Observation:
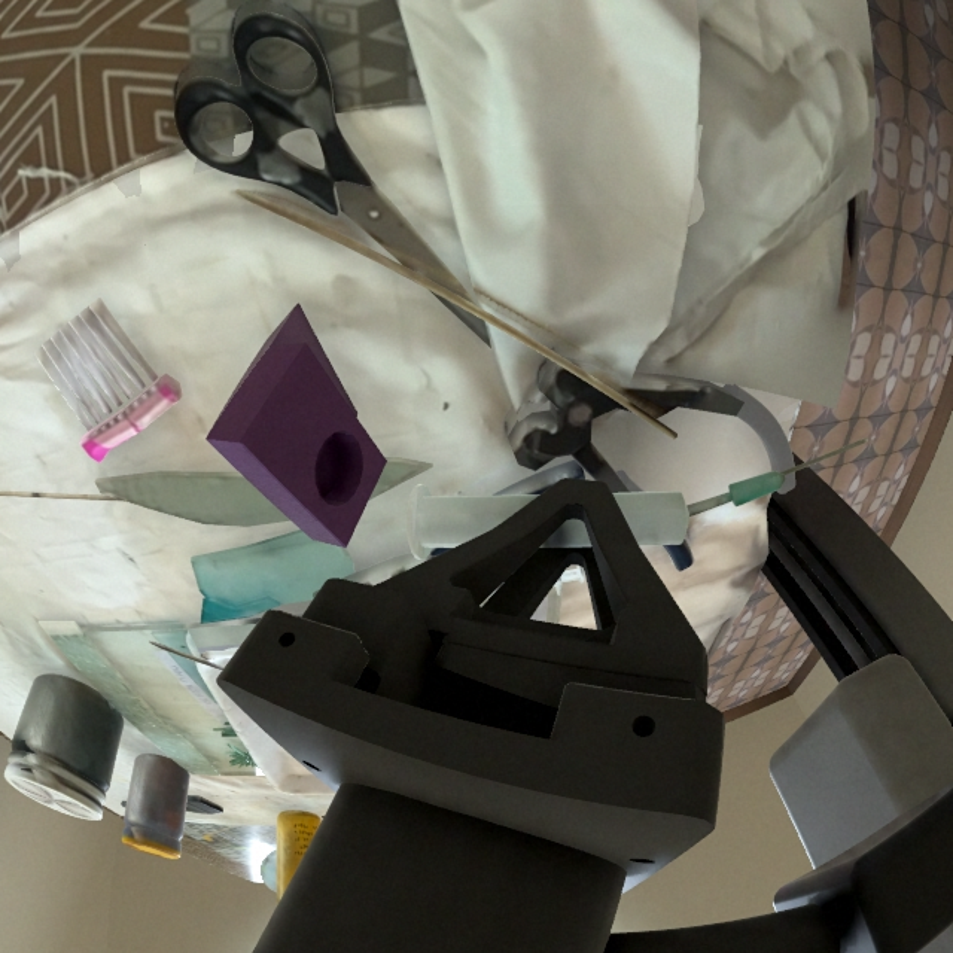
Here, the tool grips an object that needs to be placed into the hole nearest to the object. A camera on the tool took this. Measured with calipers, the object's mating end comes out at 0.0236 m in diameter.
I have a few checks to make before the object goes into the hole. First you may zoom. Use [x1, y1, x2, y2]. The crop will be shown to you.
[190, 290, 690, 790]
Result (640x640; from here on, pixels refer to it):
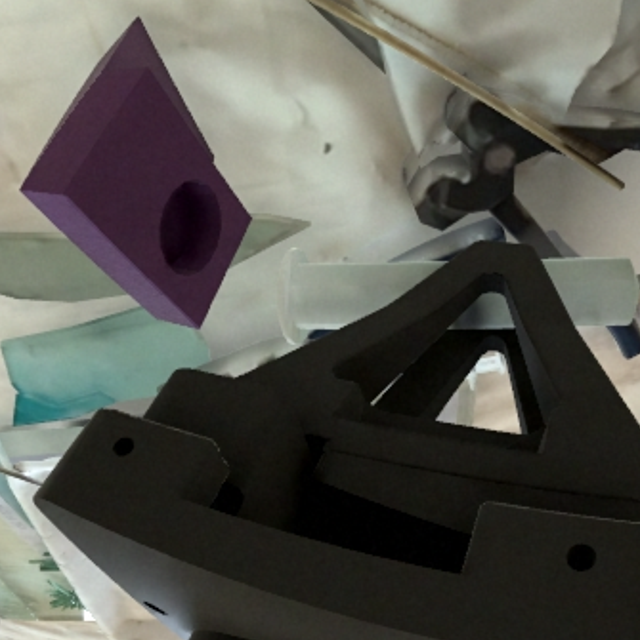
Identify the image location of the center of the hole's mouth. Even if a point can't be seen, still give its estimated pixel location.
(192, 228)
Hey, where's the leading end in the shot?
(292, 296)
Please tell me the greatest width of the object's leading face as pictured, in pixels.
95 px
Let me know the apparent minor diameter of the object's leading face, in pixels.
31 px
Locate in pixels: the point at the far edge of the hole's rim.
(220, 234)
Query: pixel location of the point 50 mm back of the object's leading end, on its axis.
(499, 293)
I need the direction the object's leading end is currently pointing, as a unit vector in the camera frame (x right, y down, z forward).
[-0.98, 0.03, 0.21]
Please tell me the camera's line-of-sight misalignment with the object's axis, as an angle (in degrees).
71°
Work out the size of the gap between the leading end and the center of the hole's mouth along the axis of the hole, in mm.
28 mm
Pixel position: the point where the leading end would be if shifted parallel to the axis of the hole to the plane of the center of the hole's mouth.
(203, 279)
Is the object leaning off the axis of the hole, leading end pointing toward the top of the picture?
No
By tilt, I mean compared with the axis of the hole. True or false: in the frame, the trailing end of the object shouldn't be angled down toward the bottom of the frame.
False
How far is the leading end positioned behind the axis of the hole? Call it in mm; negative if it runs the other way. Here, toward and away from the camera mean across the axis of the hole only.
8
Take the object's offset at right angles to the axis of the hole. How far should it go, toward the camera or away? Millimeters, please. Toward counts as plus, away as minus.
+8 mm
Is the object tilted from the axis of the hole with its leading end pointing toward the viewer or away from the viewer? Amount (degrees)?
Toward, 11°
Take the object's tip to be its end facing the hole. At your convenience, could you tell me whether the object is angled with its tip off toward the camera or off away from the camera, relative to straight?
Toward
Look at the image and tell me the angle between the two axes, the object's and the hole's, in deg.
14°
